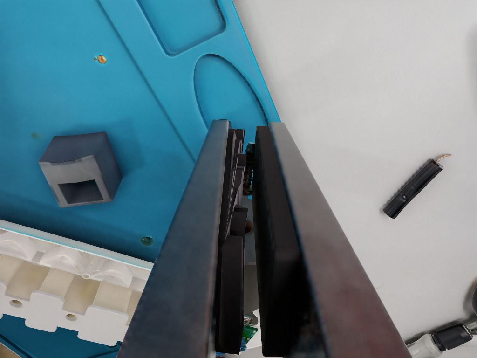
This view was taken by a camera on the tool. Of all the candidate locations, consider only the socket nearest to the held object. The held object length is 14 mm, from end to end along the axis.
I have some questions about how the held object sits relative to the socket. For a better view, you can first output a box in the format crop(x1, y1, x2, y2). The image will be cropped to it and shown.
crop(170, 120, 310, 260)
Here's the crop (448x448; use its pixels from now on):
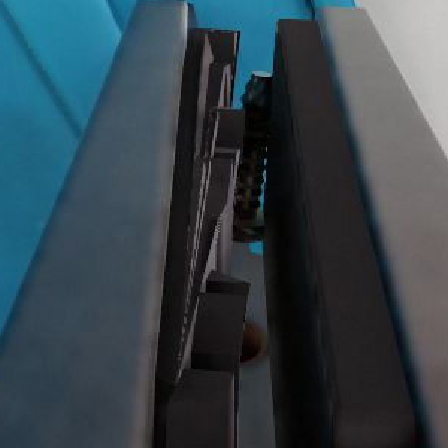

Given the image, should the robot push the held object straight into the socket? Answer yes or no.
No. Swing the held object's tail end 11° towards the camera, pivoting on its leading end. Move the held object 2.5 mm towards the camera. Then guide it straight in.
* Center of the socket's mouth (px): x=222, y=338
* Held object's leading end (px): x=238, y=236
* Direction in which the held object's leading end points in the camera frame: [-0.14, 0.91, 0.39]
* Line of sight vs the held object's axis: 65°
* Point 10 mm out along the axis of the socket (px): x=241, y=242
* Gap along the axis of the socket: 8.8 mm
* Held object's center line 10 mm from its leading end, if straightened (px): x=259, y=130
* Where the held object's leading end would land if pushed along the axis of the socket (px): x=222, y=318
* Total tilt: 11°
